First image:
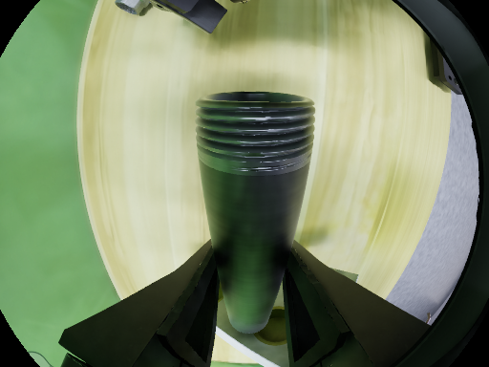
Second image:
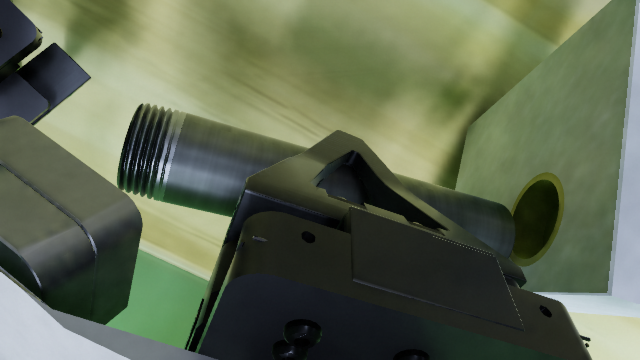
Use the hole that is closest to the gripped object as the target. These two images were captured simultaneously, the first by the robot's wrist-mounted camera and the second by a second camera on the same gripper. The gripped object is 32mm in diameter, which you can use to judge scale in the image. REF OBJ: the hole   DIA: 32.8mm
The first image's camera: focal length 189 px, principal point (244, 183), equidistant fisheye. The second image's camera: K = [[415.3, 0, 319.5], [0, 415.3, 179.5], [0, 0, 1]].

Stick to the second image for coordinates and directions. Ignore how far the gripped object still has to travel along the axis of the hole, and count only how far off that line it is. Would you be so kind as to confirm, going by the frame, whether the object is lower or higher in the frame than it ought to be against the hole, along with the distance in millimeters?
Lower, 12.8 mm

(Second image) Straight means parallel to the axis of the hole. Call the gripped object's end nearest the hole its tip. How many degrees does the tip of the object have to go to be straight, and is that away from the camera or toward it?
16.9°, toward the camera

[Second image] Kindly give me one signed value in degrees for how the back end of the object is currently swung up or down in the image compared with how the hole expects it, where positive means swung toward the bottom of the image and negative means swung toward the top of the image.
+1.6°

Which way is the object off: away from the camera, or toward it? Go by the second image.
away

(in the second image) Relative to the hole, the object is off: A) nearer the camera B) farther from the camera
B
